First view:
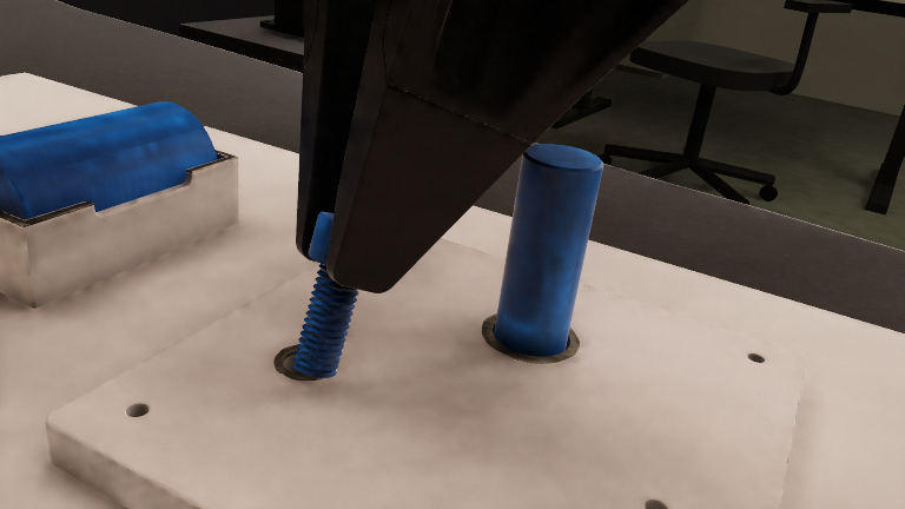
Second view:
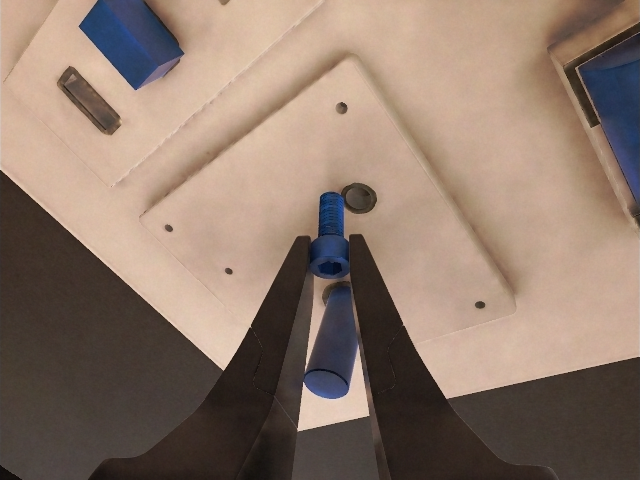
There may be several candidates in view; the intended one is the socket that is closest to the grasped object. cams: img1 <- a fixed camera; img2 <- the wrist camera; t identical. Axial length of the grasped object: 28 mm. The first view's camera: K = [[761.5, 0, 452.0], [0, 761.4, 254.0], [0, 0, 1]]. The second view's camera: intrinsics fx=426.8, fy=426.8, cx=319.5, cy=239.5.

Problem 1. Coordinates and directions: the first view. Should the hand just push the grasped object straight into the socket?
No. Swing the grasped object's back end 12° to the left and 16° nearer to the camera, pivoting on its leading end. Move the grasped object 1.5 mm to the left and 8.5 mm further from the camera. Then slide it straight in.
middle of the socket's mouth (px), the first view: [306, 361]
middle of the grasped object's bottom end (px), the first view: [314, 369]
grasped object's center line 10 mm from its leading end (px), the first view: [327, 317]
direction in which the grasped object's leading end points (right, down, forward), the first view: [-0.27, 0.95, 0.13]
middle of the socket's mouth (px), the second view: [358, 198]
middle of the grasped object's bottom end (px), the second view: [331, 199]
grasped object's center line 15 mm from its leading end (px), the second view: [331, 234]
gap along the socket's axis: 4.1 mm
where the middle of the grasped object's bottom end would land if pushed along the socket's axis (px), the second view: [334, 193]
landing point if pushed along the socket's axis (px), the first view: [313, 387]
